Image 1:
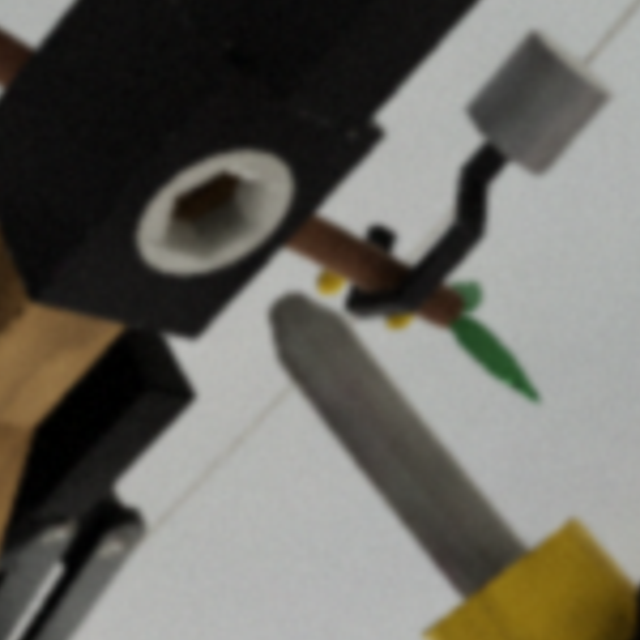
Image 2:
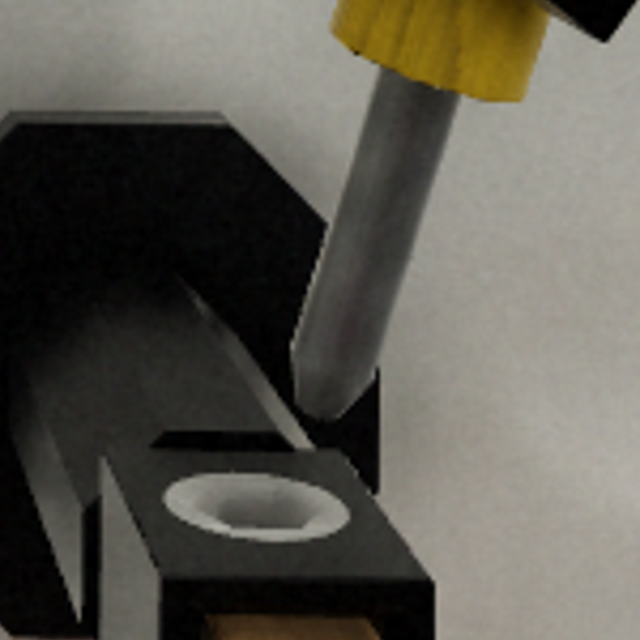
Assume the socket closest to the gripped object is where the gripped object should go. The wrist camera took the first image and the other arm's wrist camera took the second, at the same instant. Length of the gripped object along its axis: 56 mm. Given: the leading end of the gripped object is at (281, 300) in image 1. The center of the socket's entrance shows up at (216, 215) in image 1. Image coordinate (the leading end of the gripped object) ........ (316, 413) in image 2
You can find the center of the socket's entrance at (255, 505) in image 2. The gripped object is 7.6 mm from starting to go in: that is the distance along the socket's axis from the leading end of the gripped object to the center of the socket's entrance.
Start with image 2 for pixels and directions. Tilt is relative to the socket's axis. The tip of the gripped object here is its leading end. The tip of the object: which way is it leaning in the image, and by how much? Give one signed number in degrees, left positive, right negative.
16°
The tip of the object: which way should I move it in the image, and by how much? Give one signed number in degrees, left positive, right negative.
-16°
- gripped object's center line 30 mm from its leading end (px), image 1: (512, 593)
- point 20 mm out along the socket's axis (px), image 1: (332, 400)
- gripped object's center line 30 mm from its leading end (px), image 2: (430, 45)
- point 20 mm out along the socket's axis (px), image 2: (258, 247)
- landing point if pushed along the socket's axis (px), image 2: (315, 512)
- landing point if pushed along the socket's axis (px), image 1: (241, 236)
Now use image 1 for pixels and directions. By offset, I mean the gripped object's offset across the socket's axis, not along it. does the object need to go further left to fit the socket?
yes
